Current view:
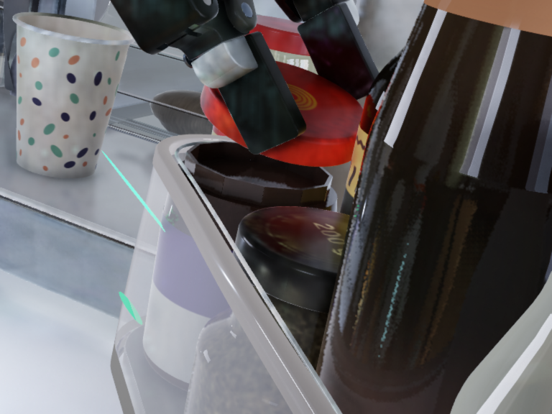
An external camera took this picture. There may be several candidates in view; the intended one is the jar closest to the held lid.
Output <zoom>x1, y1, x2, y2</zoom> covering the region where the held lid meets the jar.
<zoom>150, 0, 470, 320</zoom>
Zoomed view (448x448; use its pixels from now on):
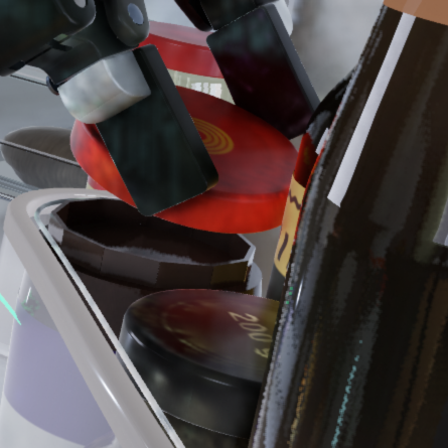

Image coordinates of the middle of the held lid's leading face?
(184, 169)

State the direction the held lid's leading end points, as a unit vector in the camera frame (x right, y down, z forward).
[-0.29, 0.81, 0.51]

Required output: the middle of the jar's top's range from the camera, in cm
35.3 cm

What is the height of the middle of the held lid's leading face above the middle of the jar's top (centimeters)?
1.8

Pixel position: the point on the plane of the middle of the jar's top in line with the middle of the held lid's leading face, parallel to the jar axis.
(170, 232)

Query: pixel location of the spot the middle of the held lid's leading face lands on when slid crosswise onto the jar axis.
(168, 165)

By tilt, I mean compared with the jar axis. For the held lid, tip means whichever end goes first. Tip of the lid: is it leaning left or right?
Left.

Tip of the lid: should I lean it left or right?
Right.

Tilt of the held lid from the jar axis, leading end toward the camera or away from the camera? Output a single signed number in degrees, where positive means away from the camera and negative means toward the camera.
13

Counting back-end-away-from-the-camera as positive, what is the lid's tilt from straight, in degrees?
-13 degrees

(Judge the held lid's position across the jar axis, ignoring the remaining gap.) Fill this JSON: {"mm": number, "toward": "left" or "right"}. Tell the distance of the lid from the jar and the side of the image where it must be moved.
{"mm": 4, "toward": "left"}
